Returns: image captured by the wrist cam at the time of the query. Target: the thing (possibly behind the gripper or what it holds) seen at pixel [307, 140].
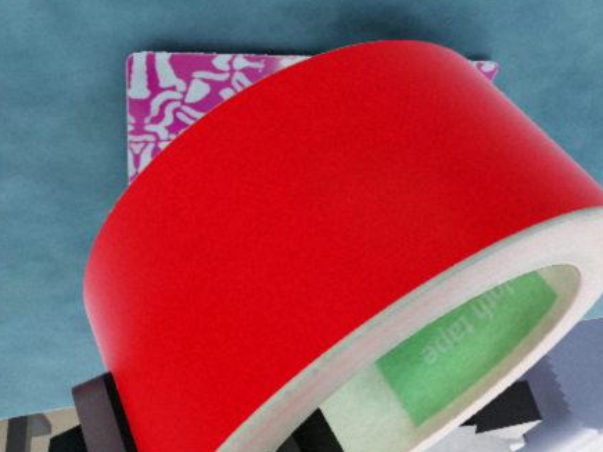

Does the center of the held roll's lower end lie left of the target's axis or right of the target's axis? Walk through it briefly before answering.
Leading end at (311, 221), target at (307, 140)
Gap along the axis ≈ 25.4 mm
Pushed straight on, it lands at (293, 136)
Its miss has a component of 13.6 px left
Scale that way ≈ 3.92 px/mm
Offset = 13.6 / 3.92 = 3.5 mm
Answer: left
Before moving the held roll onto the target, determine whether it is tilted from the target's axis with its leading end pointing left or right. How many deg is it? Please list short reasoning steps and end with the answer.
Leading end at (311, 221)
30 mm back along its center line: (383, 330)
If it were straight, that would be at (340, 349)
The difference has a component of 46.2 px right
At about 4.98 px/mm, that's 46.2 / 4.98 = 9.3 mm
Its rear end leans asin(9.3 / 30) = 18° that way, so its leading end points left
Answer: 18° left
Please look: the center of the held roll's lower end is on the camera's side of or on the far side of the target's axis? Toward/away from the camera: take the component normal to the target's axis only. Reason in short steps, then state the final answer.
Leading end at (311, 221), target at (307, 140)
Gap along the axis ≈ 25.4 mm
Pushed straight on, it lands at (293, 136)
Its miss has a component of 6.7 px towards the camera
Scale that way ≈ 2.4 px/mm
Offset = 6.7 / 2.4 = 2.8 mm
Answer: camera's side
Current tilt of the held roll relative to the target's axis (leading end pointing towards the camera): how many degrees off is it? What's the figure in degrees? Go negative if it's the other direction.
-1
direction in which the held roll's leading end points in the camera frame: [-0.50, -0.65, 0.56]
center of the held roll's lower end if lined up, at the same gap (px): (327, 224)
